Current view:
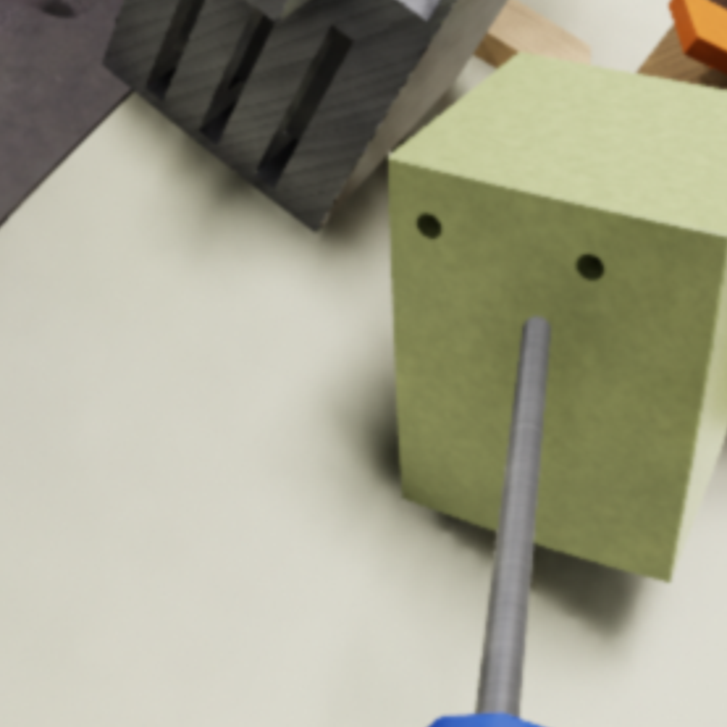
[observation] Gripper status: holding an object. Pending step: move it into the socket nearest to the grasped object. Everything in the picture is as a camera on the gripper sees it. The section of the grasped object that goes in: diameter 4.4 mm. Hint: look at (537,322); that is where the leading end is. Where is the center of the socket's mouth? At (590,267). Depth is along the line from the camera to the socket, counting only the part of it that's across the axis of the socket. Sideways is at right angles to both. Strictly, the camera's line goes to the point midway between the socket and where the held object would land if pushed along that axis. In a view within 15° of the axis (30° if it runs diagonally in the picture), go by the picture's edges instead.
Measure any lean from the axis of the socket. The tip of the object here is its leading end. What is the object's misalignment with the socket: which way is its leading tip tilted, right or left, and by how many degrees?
Left, 16 degrees
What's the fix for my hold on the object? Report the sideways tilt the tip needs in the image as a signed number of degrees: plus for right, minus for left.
16°
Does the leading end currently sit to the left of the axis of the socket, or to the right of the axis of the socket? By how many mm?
Left, 2 mm
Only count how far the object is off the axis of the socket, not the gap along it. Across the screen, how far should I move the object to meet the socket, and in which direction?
2 mm to the right
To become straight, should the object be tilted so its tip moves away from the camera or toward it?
It should be tilted so its tip moves toward the camera.
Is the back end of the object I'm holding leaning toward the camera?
Yes.
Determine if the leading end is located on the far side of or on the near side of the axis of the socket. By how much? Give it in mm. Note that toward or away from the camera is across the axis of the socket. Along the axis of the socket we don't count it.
Far side, 3 mm
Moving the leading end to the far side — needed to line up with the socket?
No
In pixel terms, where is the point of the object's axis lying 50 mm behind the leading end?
(513,555)
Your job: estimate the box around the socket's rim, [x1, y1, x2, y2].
[575, 254, 604, 280]
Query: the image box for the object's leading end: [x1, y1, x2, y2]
[524, 311, 550, 333]
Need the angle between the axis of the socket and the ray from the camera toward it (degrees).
36°
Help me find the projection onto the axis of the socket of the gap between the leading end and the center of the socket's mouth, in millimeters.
16 mm
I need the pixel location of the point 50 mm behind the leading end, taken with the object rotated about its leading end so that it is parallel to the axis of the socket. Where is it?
(381,537)
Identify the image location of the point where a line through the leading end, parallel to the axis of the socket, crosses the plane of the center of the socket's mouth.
(572,272)
